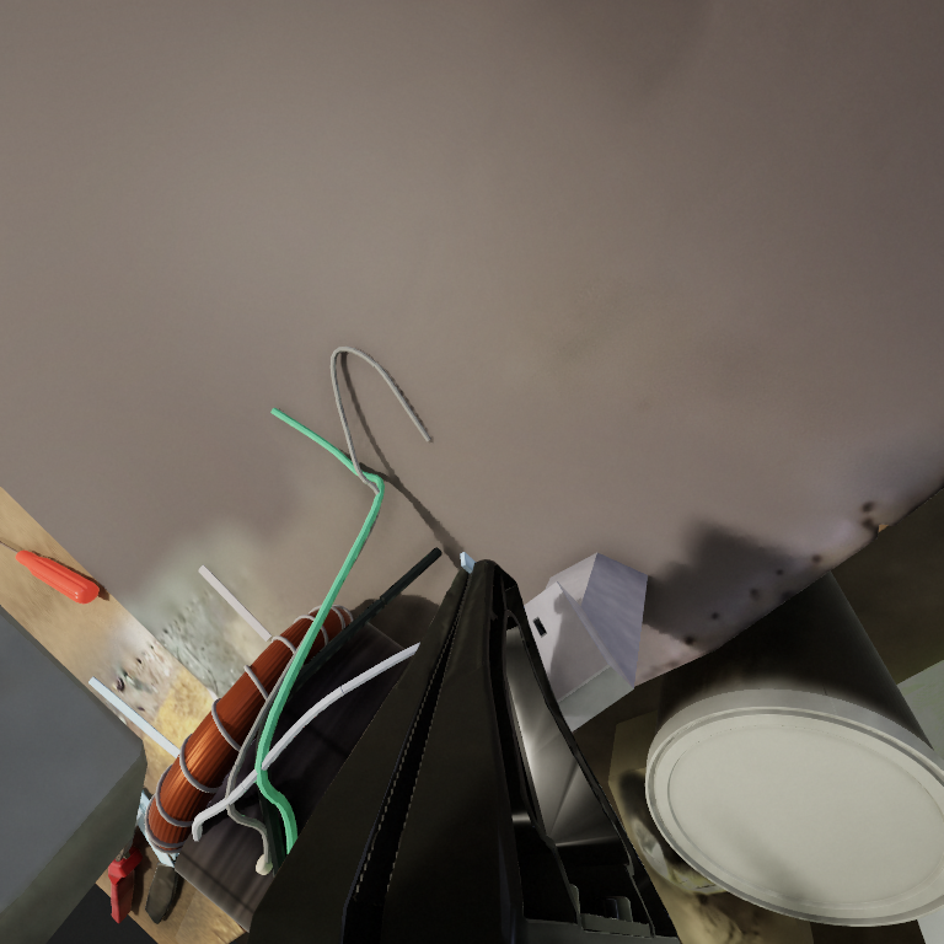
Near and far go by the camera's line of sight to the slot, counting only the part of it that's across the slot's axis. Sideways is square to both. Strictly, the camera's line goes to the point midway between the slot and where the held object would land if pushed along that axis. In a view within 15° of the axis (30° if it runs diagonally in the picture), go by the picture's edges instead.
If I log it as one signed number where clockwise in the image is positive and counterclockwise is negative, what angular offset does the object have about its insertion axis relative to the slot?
12°
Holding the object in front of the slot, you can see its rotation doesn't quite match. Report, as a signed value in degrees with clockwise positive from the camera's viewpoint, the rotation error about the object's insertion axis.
+12 degrees
